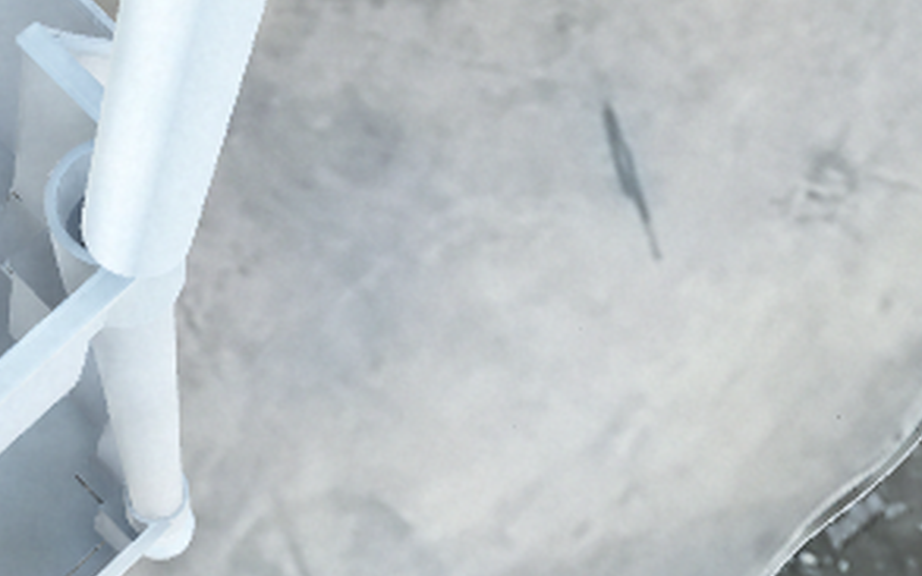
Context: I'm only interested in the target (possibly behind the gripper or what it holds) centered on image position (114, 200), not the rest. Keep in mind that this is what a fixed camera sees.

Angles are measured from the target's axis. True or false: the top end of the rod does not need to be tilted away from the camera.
True
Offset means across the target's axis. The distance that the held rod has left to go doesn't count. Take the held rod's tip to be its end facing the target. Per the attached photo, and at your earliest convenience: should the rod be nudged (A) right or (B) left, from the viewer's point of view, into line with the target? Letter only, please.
B
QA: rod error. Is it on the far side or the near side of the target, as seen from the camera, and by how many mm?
Near side, 5.6 mm
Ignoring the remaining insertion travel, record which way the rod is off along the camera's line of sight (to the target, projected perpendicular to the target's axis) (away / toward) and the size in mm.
Toward, 5.6 mm
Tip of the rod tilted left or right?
Left
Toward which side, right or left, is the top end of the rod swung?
right
